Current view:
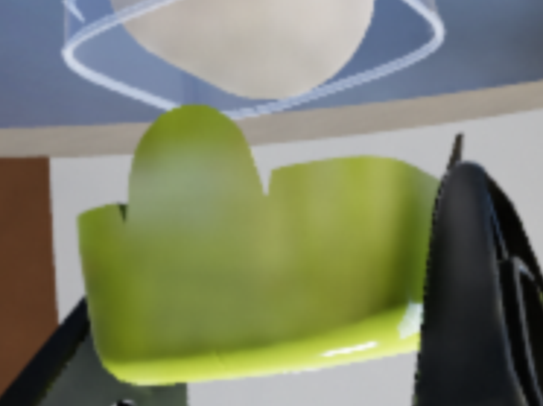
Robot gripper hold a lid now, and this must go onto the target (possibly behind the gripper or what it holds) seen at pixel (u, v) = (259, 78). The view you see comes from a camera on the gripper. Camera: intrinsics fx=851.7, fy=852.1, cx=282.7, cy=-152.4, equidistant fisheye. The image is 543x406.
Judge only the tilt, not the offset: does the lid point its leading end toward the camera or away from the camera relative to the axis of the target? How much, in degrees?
toward, 1°

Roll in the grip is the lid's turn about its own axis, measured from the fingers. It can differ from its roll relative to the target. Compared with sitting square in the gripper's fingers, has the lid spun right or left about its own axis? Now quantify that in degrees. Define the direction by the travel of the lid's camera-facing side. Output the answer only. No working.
right, 7°

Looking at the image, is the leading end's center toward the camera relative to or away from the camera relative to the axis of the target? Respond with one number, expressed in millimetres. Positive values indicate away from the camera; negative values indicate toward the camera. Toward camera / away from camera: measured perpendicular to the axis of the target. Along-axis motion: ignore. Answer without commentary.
0

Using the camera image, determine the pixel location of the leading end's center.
(267, 145)

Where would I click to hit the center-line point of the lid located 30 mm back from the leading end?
(300, 364)

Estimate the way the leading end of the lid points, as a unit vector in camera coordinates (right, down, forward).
[-0.14, -0.81, 0.58]

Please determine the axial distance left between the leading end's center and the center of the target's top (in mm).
10 mm

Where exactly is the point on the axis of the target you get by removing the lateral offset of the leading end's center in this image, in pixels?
(269, 145)

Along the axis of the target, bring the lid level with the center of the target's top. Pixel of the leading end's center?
(258, 78)

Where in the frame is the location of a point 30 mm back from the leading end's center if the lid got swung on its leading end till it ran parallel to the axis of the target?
(300, 364)
